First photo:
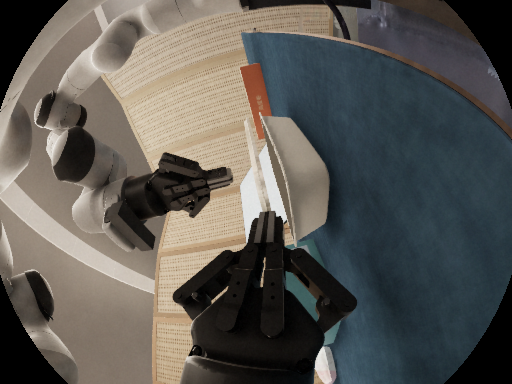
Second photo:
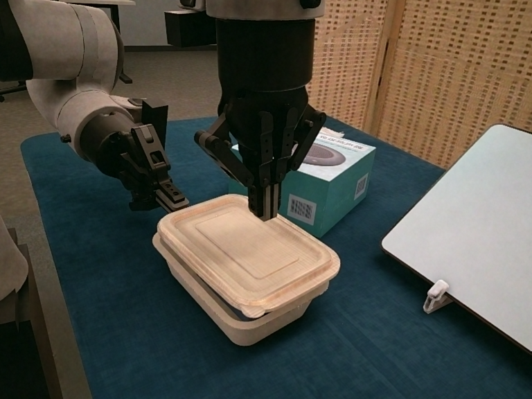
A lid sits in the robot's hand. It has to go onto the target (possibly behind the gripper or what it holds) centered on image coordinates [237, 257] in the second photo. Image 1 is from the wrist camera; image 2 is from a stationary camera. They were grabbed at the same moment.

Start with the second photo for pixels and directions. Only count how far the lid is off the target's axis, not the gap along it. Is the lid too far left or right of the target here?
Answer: right
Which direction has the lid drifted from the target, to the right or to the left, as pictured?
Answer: It has drifted to the right.
